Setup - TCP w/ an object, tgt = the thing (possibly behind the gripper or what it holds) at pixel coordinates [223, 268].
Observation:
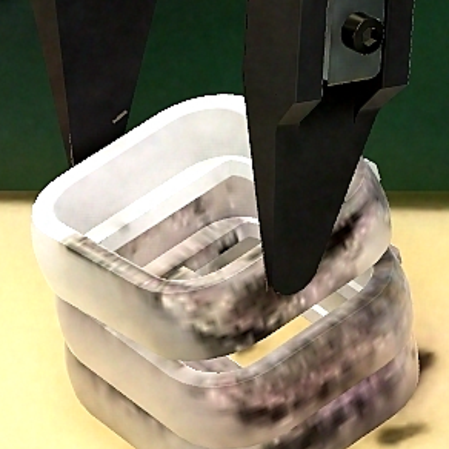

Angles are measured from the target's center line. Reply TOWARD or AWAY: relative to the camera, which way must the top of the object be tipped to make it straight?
TOWARD
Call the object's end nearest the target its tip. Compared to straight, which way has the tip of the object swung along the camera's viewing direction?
Toward the camera
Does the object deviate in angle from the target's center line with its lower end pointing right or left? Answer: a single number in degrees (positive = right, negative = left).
3.6
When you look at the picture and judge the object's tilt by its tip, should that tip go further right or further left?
The tip should go further left.
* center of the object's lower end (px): (217, 253)
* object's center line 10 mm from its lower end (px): (199, 199)
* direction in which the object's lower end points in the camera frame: [0.28, 0.82, 0.50]
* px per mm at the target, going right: 6.6
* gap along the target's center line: 3.9 mm
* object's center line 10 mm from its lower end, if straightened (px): (205, 202)
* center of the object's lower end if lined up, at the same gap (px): (219, 249)
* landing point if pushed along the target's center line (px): (222, 272)
